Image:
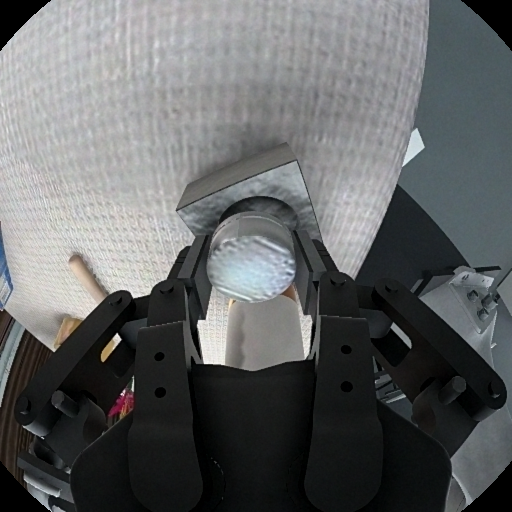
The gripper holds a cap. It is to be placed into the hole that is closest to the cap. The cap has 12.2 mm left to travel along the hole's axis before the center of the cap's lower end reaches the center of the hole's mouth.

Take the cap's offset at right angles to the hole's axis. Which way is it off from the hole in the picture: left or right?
Left
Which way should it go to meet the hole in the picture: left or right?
Right
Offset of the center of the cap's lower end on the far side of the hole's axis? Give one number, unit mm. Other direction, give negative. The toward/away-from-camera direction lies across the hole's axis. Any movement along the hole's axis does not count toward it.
-0.4
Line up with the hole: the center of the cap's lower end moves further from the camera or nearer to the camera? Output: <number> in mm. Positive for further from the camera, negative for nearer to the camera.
0.4
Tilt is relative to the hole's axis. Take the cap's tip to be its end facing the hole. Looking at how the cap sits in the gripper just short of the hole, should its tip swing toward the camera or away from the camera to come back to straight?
Its tip should swing 7° toward the camera.
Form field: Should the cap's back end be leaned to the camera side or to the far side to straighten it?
The back end should be leaned 7° to the far side.
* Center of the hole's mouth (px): (259, 233)
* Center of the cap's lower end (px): (252, 248)
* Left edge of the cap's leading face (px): (211, 250)
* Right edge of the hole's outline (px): (300, 230)
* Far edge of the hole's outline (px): (260, 262)
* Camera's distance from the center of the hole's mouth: 12.2 cm
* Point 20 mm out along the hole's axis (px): (261, 259)
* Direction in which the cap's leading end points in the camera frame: [-0.03, -0.61, 0.79]
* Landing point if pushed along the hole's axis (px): (251, 232)
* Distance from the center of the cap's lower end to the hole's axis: 4.2 mm
